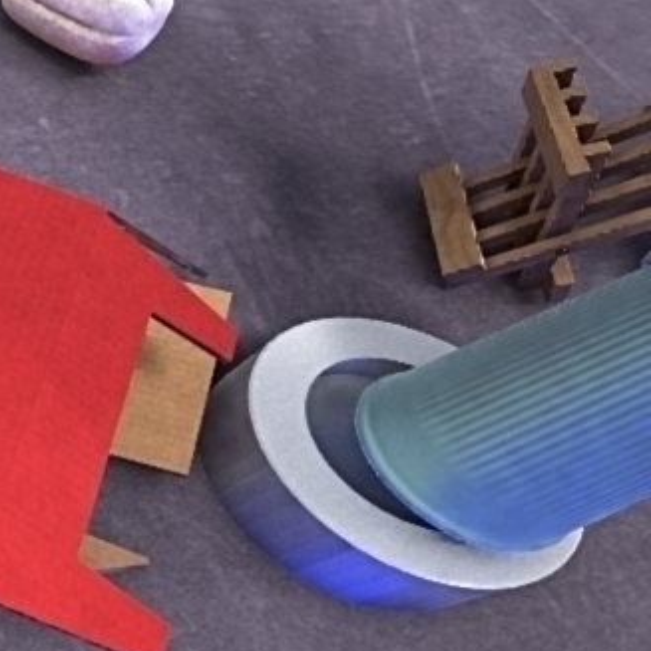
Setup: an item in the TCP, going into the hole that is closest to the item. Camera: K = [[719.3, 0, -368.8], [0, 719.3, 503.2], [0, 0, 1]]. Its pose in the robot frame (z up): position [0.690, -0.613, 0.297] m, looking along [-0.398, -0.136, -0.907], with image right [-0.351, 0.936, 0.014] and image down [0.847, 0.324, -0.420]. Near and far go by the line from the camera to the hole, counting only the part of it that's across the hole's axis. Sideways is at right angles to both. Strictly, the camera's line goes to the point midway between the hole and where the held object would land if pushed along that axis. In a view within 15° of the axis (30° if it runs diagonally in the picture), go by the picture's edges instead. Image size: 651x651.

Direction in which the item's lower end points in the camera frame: [-0.07, 0.44, 0.90]
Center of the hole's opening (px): [412, 440]
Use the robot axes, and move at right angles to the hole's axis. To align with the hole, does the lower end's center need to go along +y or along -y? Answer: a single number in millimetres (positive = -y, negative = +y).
12.3
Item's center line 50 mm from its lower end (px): [613, 389]
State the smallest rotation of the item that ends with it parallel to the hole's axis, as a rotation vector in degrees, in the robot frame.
[3, 2, 0]
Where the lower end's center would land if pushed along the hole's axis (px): [445, 465]
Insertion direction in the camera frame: [-0.01, 0.42, 0.91]
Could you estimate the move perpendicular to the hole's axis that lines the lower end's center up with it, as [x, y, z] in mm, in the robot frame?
[-8.3, -12.3, 0.0]
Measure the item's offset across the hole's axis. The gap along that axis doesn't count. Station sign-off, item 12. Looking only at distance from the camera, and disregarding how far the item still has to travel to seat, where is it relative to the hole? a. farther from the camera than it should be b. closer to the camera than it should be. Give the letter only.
a
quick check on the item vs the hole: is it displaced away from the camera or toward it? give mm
away from the camera, 3.1 mm
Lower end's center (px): [458, 459]
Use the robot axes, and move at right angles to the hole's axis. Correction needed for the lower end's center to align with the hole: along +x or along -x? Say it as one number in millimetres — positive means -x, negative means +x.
8.3
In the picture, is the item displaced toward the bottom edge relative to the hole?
Yes
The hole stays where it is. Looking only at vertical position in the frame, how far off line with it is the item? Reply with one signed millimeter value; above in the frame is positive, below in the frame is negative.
-14.5 mm
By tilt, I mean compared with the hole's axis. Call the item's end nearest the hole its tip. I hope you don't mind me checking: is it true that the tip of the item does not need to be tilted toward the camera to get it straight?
Yes
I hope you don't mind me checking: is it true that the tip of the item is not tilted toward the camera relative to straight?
No
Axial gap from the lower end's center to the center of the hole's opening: 5.2 mm
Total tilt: 4°
